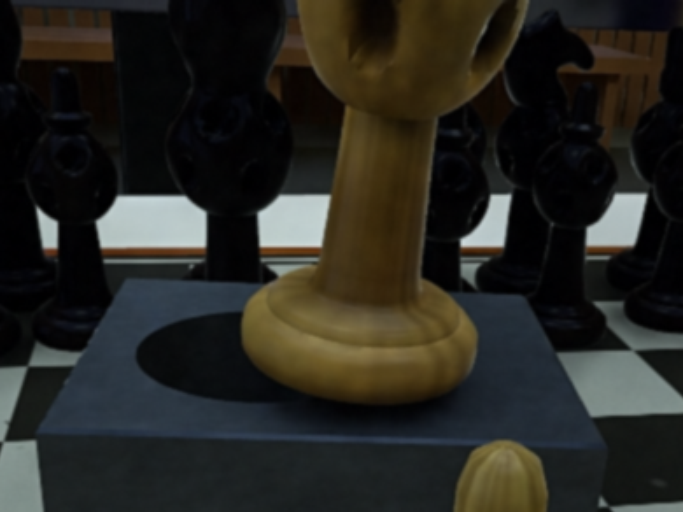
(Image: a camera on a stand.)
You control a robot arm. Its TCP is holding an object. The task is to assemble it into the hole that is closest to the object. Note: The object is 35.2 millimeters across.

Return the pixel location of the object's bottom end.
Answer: (357, 352)

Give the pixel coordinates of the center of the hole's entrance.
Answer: (259, 352)

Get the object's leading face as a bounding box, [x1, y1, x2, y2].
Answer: [240, 307, 472, 407]

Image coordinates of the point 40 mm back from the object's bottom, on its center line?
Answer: (390, 78)

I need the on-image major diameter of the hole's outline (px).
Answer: 243 px

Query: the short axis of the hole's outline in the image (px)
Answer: 91 px

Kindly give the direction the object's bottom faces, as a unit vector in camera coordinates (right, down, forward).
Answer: [-0.13, 0.87, 0.47]

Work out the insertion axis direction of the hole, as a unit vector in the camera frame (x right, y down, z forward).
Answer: [-0.07, 0.90, 0.43]

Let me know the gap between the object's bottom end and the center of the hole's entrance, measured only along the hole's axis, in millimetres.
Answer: 4.7 mm

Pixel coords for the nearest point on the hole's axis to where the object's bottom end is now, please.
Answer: (259, 324)

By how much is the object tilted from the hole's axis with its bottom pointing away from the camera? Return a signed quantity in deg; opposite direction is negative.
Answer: 3

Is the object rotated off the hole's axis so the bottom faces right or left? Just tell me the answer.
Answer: Left

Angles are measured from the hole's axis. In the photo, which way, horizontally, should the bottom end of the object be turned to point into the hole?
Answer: Right

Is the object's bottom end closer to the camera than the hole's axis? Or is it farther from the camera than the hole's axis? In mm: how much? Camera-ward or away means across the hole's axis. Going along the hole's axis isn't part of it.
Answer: Closer, 10.2 mm

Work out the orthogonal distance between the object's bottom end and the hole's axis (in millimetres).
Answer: 18.3 mm

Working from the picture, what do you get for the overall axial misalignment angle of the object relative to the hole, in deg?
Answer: 4°
